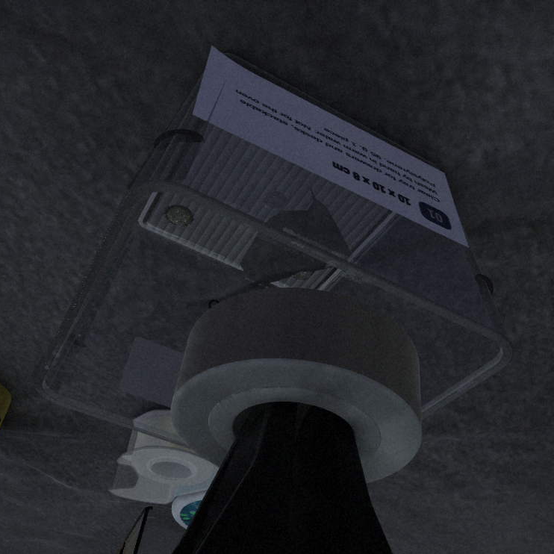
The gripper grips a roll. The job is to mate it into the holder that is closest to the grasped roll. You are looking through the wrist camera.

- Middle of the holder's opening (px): x=250, y=374
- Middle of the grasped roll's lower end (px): x=301, y=363
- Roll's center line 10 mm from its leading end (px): x=297, y=400
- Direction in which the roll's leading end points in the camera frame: [0.12, -0.74, 0.66]
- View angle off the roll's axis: 55.1 degrees
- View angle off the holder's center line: 56.4 degrees
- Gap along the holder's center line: 10 mm
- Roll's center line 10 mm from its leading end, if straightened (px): x=298, y=400
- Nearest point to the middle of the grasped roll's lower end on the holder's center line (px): x=246, y=406
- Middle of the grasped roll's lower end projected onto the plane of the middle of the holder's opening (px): x=303, y=330
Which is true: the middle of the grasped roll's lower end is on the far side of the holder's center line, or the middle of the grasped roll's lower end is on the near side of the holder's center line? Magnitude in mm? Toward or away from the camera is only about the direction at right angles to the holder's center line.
22 mm to the near side
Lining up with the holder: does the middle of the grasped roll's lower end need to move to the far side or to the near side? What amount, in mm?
22 mm to the far side
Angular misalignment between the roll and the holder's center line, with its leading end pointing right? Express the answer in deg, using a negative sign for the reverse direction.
+1.4
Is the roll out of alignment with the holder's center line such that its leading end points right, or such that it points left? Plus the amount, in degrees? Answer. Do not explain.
1.4 degrees right
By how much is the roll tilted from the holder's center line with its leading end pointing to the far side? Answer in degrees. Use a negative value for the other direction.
-0.3
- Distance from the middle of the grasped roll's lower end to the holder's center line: 25 mm
